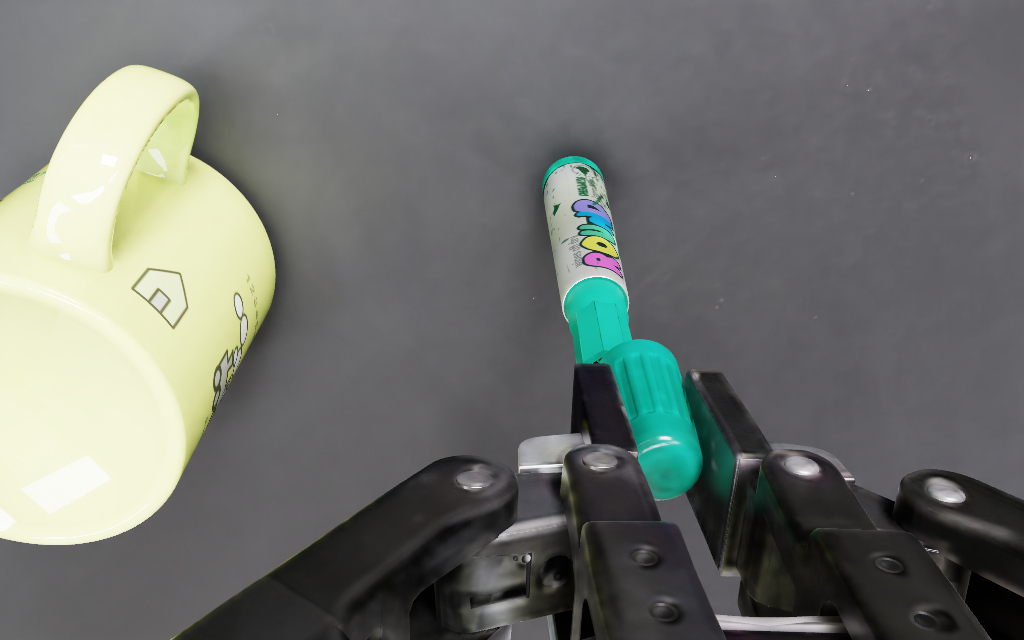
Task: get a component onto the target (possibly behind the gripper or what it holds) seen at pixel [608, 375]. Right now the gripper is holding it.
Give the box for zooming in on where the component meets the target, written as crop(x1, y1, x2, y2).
crop(510, 310, 760, 560)
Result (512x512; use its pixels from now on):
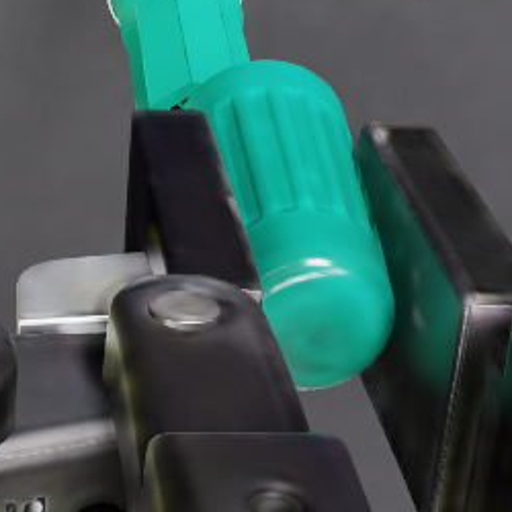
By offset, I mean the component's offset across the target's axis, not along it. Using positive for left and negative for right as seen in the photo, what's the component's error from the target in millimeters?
-5.6 mm
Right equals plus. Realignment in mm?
-5.6 mm
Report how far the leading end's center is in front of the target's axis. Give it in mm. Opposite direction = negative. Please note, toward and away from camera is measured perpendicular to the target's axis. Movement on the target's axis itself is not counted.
1.7
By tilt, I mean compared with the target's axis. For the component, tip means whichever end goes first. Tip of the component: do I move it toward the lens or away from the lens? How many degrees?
Toward the lens, 3°
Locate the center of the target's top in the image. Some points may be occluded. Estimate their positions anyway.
(202, 134)
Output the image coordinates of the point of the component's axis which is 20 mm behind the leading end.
(287, 247)
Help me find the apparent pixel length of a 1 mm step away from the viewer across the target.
8.0
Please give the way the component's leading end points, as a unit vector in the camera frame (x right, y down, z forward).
[0.00, -0.45, 0.89]
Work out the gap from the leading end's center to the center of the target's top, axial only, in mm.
4.6
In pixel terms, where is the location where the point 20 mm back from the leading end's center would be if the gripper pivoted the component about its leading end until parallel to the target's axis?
(287, 255)
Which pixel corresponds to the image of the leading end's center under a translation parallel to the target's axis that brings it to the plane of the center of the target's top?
(252, 110)
